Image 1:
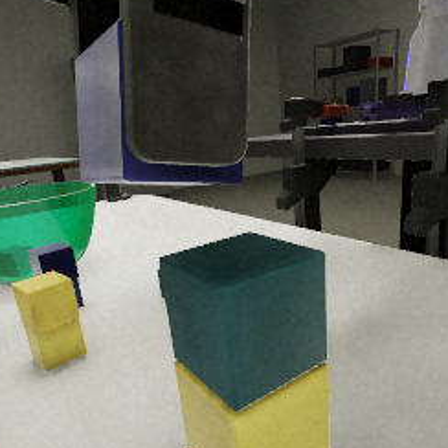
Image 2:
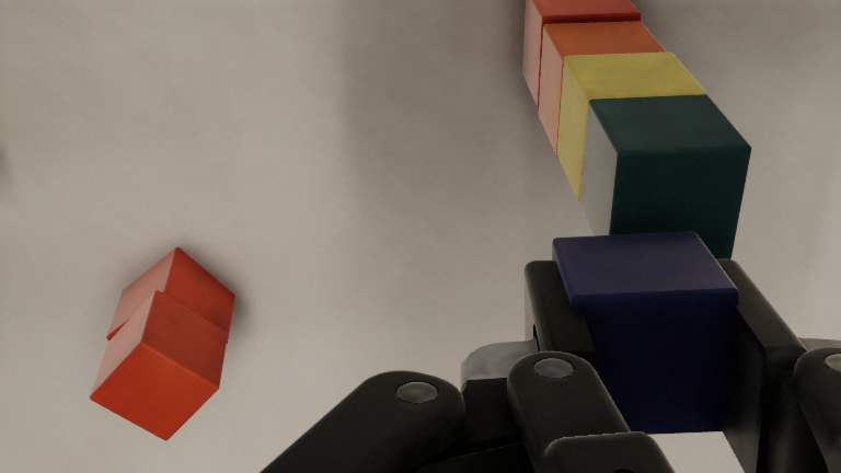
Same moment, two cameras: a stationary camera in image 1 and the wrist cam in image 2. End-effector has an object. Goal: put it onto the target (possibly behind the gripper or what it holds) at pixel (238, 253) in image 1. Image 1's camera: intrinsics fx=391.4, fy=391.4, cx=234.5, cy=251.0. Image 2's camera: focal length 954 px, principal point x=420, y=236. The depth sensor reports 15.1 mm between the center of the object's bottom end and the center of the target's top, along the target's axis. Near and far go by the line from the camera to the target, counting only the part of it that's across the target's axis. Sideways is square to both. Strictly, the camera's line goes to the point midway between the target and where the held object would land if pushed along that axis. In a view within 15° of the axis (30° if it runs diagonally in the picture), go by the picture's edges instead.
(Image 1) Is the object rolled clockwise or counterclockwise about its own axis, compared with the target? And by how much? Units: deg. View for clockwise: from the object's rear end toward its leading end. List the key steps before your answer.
Across its leading end, its midline runs from x=99, y=182 to x=209, y=184
Matched to the target, that would run from x=98, y=182 to x=210, y=184
So it's rolled about 2° counterclockwise
=> counterclockwise, 2°
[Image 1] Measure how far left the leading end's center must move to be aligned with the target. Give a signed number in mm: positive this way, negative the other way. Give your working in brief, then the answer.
Leading end at x=159, y=183, target at x=238, y=253
Gap along the axis ≈ 15.1 mm
Pushed straight on, it lands at x=169, y=251
Its miss has a component of 68.3 px left
Scale that way ≈ 4.65 px/mm
Offset = 68.3 / 4.65 = 14.7 mm
=> -14.7
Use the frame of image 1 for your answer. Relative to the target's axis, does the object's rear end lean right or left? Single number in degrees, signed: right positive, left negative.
7
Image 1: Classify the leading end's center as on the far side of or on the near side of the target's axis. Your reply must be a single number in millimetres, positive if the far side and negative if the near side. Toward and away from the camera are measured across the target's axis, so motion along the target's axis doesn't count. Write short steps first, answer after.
Image 1: leading end at x=159, y=183, target at x=238, y=253
Image 2: leading end at x=622, y=298, target at x=677, y=209
Let g be the gap along the axis, d the offset away from image 1's camera, and s the offset to the right in image 1
s ≈ -14.7 mm
In image 1 it looks 16.3 mm out along the axis: 0.95 g + 0.31 d + 0.03 s = 16.3
In image 2 it looks 8.8 mm out along the axis: 0.58 g - 0.72 d - 0.38 s = 8.8
Solving: g = 15.1 mm, d = 7.7 mm
=> 7.7
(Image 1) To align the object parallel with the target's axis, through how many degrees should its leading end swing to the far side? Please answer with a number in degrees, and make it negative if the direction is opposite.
9
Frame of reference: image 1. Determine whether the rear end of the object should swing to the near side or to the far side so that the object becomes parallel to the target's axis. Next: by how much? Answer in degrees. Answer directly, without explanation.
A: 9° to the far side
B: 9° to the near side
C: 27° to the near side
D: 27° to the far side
B
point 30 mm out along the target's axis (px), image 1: x=224, y=99
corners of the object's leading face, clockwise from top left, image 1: x=79, y=183, x=124, y=180, x=244, y=183, x=182, y=185
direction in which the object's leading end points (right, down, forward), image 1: [-0.01, 0.99, 0.15]
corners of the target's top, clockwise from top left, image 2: x=618, y=151, x=754, y=146, x=732, y=263, x=605, y=269
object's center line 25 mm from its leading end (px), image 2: x=652, y=365
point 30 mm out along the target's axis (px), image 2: x=733, y=300
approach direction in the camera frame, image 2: [-0.07, -0.52, 0.85]
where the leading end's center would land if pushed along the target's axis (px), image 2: x=602, y=253
